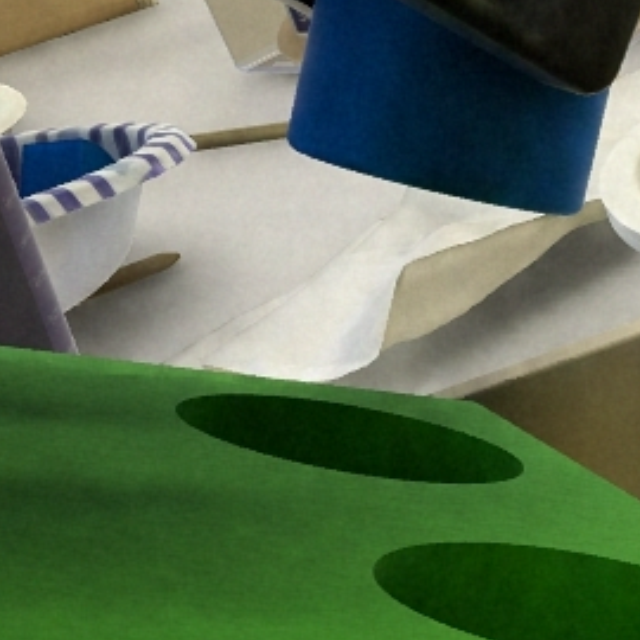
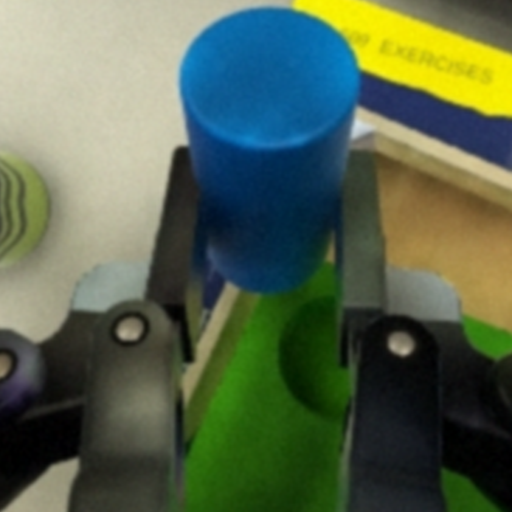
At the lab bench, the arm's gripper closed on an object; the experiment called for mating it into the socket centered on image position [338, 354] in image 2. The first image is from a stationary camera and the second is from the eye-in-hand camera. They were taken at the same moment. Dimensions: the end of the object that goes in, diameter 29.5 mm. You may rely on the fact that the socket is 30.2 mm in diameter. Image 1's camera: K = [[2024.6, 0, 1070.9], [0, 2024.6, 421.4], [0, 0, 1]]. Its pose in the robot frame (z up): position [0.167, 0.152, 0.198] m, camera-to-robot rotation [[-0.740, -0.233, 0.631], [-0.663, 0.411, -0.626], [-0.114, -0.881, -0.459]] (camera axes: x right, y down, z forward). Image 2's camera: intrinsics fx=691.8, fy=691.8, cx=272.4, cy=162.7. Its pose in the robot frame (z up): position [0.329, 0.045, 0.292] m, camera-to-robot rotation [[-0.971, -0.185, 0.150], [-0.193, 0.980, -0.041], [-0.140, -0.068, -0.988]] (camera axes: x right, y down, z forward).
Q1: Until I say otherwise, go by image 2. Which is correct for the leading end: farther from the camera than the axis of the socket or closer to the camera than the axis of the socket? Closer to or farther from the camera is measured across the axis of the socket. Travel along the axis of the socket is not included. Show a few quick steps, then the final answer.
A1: Image 2: leading end at [268, 235], socket at [338, 354]
Image 1: leading end at [436, 182], socket at [355, 437]
Let g be the gap along the axis, d the offset away from image 2's camera, and s the offset to the right in image 2
s ≈ -19.6 mm
In image 2 it looks 20.6 mm out along the axis: 0.29 g + 0.94 d + 0.18 s = 20.6
In image 1 it looks 27.0 mm out along the axis: 0.98 g + 0.12 d - 0.16 s = 27.0
Solving: g = 22.0 mm, d = 18.9 mm
=> Farther

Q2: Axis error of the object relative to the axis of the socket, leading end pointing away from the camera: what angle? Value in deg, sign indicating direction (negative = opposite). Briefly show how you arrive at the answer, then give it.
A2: Leading end at [268, 235]
50 mm back along its center line: [268, 105]
If it were straight, that would be at [266, 108]
The difference has a component of 2.9 px farther from the camera
At about 4.76 px/mm, that's 2.9 / 4.76 = 0.6 mm
Its tail end leans asin(0.6 / 50) = 1° that way, so its leading end points closer to the camera
=> -1

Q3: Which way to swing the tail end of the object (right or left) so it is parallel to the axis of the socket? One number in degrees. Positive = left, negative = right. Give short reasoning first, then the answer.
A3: Leading end at [268, 235]
50 mm back along its center line: [268, 105]
If it were straight, that would be at [266, 108]
The difference has a component of 1.8 px right
At about 5.85 px/mm, that's 1.8 / 5.85 = 0.3 mm
Its tail end leans asin(0.3 / 50) = 0° that way
=> 0

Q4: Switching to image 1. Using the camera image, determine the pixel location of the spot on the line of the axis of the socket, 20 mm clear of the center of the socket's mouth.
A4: [399, 221]

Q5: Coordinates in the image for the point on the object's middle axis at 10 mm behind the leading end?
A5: [457, 86]

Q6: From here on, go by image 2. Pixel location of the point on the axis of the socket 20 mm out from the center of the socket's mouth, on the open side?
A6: [346, 327]

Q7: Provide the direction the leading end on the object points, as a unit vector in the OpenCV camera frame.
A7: [-0.01, 0.53, 0.85]

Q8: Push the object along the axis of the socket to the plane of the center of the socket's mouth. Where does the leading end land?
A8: [268, 273]

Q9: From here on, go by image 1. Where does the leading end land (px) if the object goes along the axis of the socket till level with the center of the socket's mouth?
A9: [392, 390]

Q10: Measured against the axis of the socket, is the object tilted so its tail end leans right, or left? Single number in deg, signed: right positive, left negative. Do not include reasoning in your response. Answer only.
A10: +1

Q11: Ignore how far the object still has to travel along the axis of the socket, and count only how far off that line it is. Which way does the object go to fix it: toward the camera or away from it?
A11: Toward the camera, 27.0 mm.

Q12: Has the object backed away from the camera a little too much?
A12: Yes
